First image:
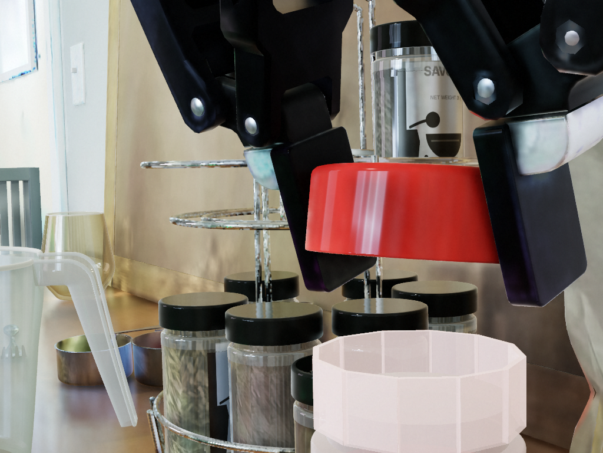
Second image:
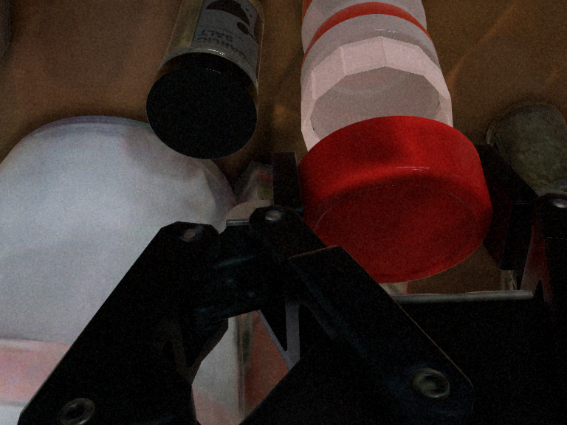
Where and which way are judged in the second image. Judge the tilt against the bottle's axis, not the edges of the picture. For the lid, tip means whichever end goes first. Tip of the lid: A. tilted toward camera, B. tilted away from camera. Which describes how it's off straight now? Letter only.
A
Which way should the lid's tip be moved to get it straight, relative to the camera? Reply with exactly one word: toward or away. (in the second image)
away
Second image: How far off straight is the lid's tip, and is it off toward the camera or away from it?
6.6°, toward the camera
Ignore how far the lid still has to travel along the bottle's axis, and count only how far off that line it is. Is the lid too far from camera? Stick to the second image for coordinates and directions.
Yes
